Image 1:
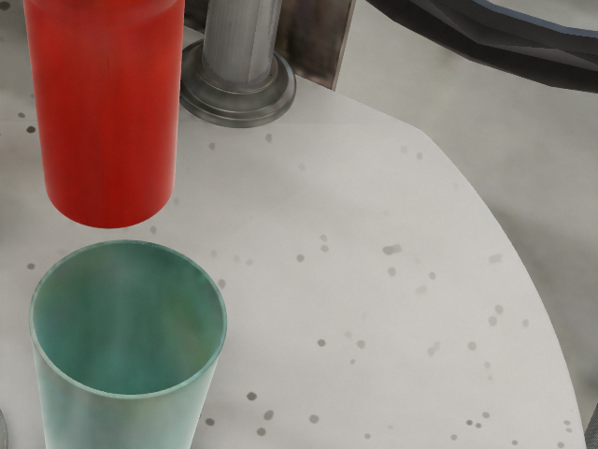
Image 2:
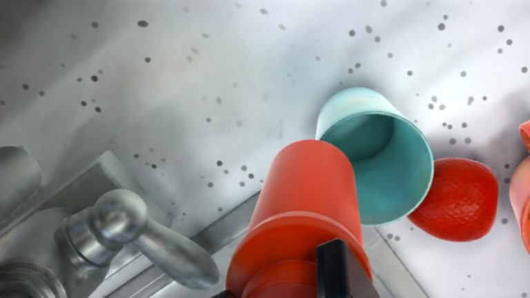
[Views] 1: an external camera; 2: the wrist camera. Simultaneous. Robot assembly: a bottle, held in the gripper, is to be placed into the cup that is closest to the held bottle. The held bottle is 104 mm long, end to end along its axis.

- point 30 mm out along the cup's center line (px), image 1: (136,236)

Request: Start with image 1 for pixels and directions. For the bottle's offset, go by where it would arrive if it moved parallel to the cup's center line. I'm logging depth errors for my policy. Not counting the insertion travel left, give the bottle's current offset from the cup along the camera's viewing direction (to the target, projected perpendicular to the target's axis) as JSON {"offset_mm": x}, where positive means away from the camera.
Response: {"offset_mm": 23}

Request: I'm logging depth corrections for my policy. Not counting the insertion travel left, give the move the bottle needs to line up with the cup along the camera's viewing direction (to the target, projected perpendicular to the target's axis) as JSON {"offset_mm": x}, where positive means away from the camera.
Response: {"offset_mm": -23}
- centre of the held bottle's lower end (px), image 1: (110,185)
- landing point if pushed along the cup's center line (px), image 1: (106,239)
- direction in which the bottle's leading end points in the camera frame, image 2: [0.11, -0.34, 0.93]
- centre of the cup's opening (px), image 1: (129,315)
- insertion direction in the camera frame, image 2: [0.05, -0.31, 0.95]
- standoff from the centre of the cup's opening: 2.1 cm
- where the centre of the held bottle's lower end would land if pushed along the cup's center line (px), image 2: (309,160)
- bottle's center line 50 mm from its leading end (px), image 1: (105,22)
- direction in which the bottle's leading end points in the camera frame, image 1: [-0.08, 0.68, 0.73]
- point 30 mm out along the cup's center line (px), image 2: (381,200)
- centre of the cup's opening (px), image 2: (371,170)
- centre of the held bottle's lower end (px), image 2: (311,178)
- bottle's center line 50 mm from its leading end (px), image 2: (303,246)

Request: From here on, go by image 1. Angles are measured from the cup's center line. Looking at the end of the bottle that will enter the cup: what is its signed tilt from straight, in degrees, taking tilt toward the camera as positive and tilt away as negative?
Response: 2.2°

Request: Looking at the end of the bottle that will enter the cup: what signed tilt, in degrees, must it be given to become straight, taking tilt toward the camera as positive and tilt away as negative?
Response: -2.2°
